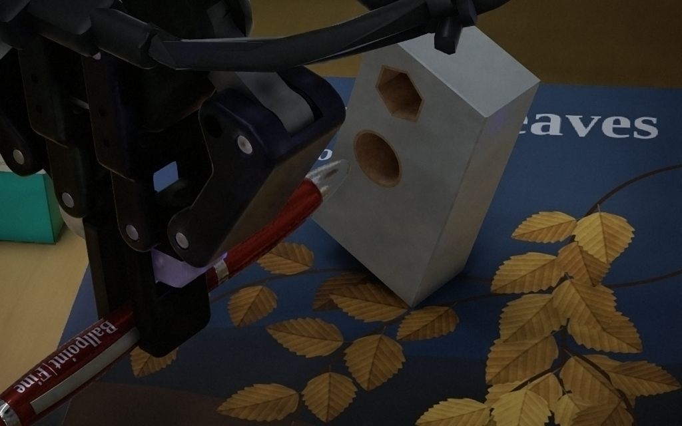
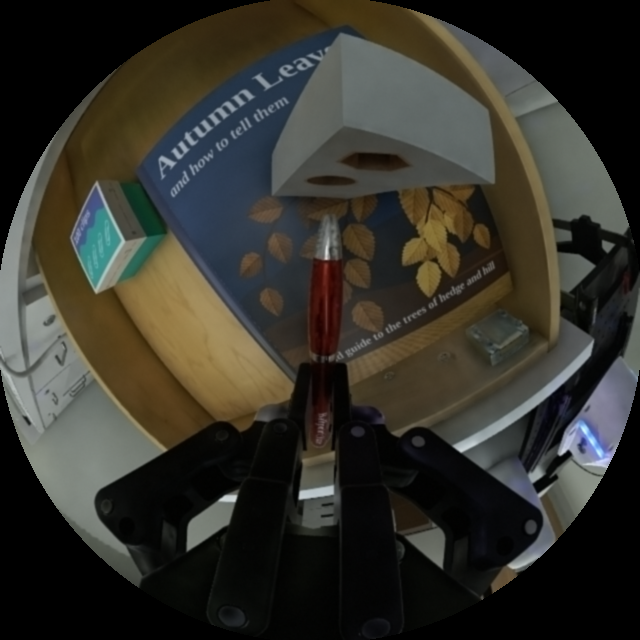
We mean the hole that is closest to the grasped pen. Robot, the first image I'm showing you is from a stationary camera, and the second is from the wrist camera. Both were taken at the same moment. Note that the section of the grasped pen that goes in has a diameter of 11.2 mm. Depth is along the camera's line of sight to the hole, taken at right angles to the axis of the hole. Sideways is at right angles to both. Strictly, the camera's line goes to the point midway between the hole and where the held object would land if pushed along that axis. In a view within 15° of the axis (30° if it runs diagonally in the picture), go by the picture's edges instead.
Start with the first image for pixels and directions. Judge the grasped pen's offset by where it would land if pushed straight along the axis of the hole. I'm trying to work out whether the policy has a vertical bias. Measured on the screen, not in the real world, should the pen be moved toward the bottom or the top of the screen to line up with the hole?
Bottom
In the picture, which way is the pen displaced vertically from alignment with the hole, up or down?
Up
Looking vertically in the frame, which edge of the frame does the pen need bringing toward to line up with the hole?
The bottom edge
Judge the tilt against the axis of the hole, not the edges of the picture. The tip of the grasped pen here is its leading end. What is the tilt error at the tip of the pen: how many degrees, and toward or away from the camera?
4° toward the camera
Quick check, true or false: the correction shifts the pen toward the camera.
False
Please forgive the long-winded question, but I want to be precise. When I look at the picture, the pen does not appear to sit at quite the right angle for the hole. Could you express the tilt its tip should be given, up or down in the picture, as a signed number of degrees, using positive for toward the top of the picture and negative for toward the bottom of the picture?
-2°
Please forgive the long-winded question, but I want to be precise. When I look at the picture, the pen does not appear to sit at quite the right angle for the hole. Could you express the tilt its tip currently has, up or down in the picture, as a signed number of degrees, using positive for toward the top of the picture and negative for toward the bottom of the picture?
+2°
